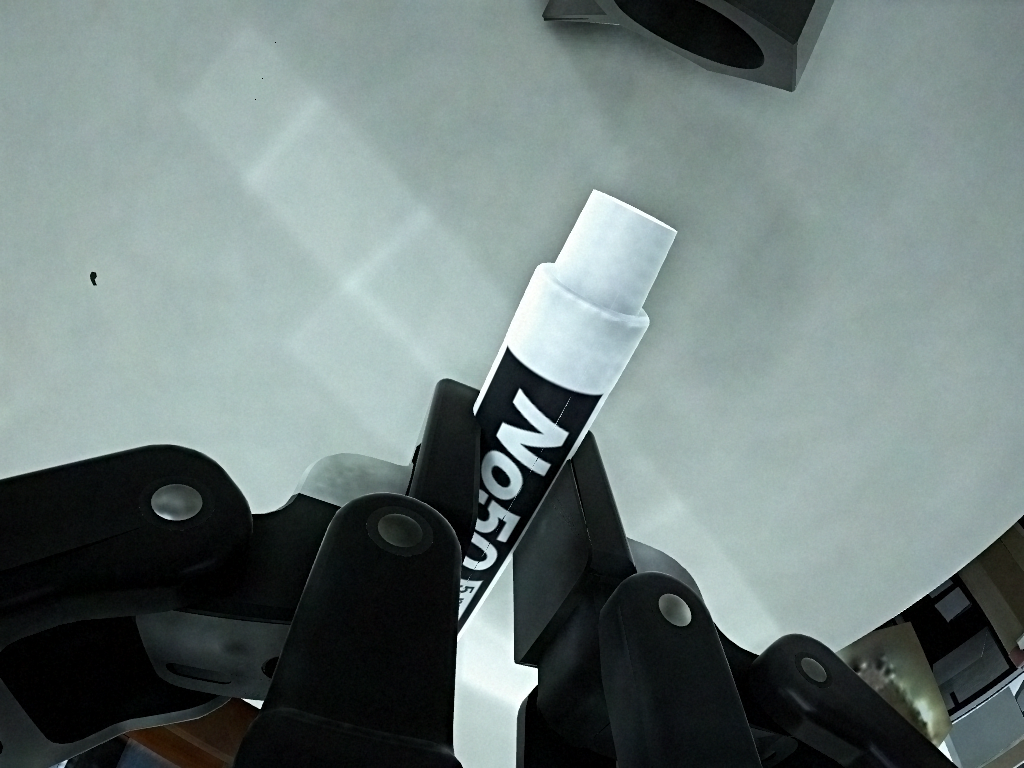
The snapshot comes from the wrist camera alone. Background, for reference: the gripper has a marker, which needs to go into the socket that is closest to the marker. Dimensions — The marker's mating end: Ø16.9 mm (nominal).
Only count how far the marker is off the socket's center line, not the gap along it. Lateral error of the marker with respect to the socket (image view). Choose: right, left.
Right
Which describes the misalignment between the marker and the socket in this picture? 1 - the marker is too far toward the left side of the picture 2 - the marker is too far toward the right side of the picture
2
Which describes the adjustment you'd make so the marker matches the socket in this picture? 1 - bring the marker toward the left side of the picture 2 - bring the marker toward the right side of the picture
1
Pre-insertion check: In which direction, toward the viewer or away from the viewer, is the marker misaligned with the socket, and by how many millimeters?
Toward the viewer, 3.6 mm
